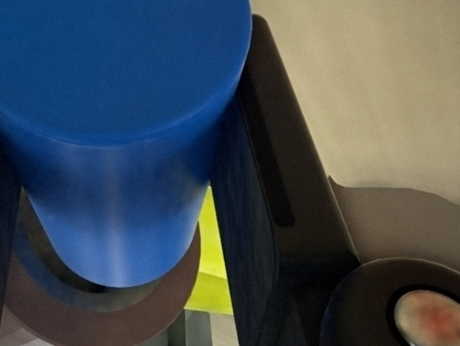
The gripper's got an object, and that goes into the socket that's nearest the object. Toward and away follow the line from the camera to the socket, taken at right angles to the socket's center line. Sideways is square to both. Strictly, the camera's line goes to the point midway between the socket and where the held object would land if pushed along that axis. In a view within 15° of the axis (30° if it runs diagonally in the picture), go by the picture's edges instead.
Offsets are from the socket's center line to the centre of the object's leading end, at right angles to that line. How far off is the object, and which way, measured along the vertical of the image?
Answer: 2.1 mm toward the bottom
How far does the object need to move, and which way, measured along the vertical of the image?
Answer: 2.1 mm toward the top
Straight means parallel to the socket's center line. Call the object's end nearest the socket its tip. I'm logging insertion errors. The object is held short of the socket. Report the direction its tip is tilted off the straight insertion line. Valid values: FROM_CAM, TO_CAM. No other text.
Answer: FROM_CAM
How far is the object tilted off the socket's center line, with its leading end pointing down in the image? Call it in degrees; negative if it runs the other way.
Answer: +17
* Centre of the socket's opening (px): (94, 218)
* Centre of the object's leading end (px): (120, 212)
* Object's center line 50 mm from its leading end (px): (108, 68)
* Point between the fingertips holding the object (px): (111, 78)
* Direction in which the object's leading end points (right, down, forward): [0.05, 0.45, 0.89]
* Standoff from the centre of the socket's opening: 11.1 mm
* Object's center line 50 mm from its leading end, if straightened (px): (299, 84)
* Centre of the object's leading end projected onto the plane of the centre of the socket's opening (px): (97, 228)
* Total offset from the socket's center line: 2.3 mm
